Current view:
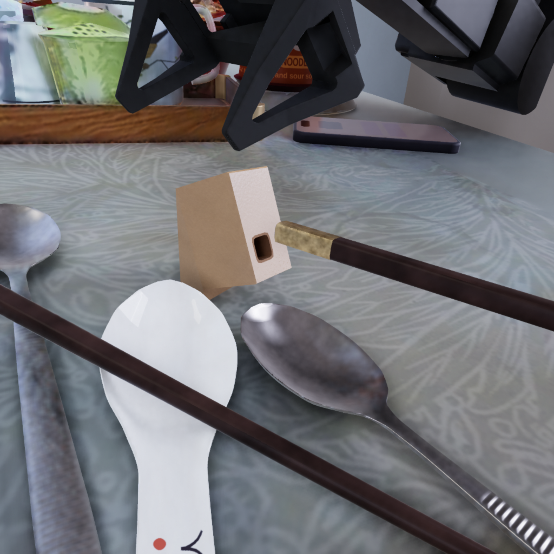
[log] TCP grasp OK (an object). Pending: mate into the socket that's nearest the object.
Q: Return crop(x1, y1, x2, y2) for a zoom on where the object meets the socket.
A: crop(180, 150, 340, 310)
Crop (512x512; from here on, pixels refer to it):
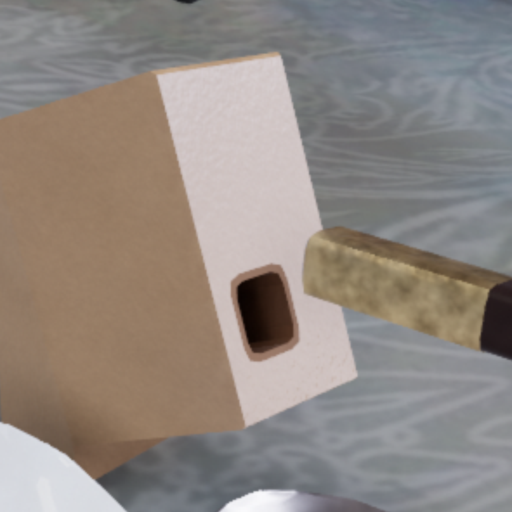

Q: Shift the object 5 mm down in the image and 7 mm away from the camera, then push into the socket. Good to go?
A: No. Swing the object's rear end 23° up in the image and 3° towards the camera, pivoting on its leading end. Twist it 3° counterclockwise, as seen from its rear end. Then make that move, and guide it straight in.

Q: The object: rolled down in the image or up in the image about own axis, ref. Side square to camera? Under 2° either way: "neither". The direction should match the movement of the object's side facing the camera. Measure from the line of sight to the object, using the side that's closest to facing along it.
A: down

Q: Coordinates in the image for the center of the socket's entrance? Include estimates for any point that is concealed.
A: (265, 312)

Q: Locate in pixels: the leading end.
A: (317, 258)

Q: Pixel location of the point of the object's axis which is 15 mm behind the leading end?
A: (438, 295)

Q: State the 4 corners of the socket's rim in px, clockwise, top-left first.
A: (233, 284), (279, 268), (297, 339), (251, 357)

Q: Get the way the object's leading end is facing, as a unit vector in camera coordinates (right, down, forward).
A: [-0.80, -0.30, 0.51]

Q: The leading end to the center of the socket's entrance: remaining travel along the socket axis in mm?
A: 14 mm

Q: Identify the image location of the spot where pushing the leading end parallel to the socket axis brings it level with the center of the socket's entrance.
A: (217, 276)

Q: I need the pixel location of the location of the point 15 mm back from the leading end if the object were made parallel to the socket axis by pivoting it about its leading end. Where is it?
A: (435, 236)
